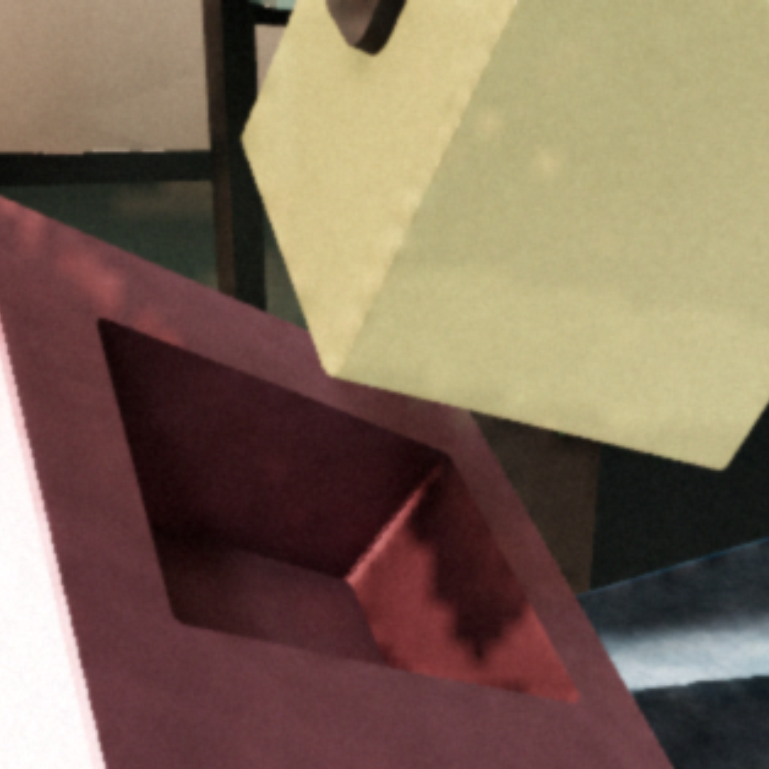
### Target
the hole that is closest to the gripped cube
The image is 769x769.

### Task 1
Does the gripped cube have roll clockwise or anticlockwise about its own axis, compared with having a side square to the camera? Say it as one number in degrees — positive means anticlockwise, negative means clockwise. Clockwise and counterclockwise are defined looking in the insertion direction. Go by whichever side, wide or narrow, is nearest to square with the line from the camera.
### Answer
30
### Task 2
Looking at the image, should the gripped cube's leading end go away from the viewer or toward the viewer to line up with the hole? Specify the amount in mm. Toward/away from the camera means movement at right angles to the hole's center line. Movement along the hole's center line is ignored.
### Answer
18.1 mm toward
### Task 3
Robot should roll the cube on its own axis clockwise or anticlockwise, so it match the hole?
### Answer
anticlockwise
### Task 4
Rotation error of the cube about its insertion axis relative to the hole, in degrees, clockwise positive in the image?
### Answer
+3
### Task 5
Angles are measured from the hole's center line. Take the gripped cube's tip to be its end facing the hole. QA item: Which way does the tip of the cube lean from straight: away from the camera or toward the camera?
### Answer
The tip leans 6° away from the camera.
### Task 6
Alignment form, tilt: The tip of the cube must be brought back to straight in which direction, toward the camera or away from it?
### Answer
The tip must be brought back 6° toward the camera.
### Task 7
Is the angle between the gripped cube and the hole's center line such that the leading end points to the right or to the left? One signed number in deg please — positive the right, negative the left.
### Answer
8
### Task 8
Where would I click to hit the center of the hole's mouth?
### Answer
(342, 517)
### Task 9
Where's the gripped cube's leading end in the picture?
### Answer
(481, 311)
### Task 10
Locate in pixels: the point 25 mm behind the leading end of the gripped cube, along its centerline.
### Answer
(549, 184)
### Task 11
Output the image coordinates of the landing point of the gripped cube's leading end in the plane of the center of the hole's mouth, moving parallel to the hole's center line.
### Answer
(359, 474)
